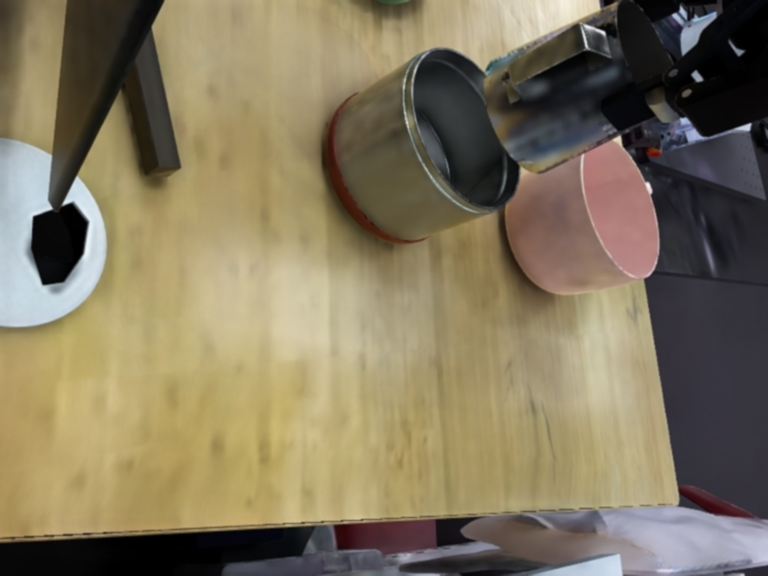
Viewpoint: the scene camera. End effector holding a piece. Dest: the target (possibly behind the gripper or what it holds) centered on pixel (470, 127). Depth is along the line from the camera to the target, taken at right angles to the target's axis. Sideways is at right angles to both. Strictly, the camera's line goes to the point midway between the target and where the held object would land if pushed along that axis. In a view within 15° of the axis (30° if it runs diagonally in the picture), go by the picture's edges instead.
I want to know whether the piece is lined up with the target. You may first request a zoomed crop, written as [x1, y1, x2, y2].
[290, 0, 640, 350]
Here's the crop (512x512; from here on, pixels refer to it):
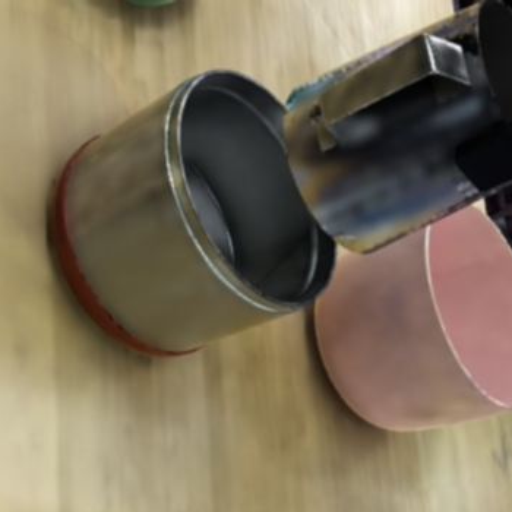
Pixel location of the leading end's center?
(338, 168)
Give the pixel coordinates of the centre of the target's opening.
(263, 186)
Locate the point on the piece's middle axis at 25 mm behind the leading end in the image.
(387, 145)
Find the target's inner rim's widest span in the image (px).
243 px
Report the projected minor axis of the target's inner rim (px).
129 px
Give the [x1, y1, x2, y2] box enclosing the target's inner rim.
[180, 73, 335, 302]
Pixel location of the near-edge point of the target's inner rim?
(200, 217)
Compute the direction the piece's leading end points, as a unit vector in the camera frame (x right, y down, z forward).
[-0.71, 0.24, 0.66]
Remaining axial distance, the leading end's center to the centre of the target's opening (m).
0.033 m
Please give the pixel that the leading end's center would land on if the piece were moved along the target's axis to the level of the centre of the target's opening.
(279, 197)
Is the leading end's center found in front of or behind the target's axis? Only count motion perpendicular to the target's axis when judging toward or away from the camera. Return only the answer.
behind
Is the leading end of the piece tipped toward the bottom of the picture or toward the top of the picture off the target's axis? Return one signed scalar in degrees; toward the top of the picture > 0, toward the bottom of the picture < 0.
0
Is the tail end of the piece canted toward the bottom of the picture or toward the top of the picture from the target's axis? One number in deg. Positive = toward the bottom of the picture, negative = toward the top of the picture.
0
